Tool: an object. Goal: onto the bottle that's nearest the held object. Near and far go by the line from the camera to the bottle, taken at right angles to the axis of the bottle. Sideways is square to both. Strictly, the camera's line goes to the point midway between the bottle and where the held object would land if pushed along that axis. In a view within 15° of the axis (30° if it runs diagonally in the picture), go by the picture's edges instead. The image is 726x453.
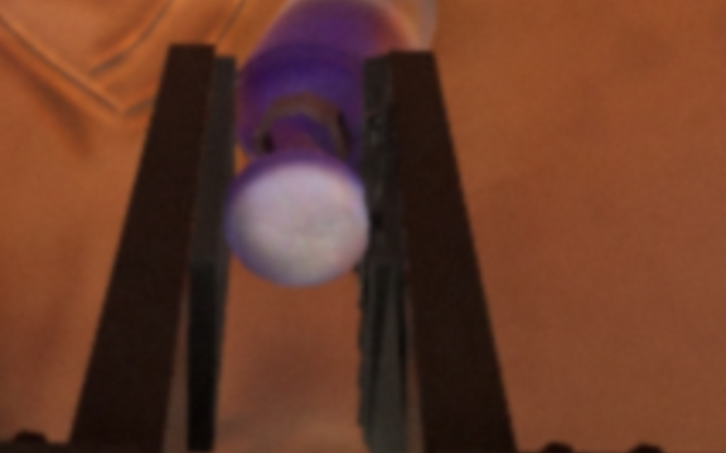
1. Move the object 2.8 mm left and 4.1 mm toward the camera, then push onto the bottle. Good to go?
No. That move goes the wrong way. Tilt the object's rear end 11° left and 6° away from the camera, pivoting on its leading end. Move the object 2.8 mm left and 4.1 mm away from the camera. Then guide it straight on.
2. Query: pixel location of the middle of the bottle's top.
(299, 147)
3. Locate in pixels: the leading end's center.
(298, 202)
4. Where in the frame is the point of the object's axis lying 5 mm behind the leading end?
(297, 223)
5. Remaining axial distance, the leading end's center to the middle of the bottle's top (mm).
18.6 mm
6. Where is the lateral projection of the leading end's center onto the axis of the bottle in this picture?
(266, 219)
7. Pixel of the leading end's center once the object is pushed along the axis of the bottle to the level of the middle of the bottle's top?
(328, 132)
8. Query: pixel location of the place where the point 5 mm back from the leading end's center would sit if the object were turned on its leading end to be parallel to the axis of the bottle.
(288, 224)
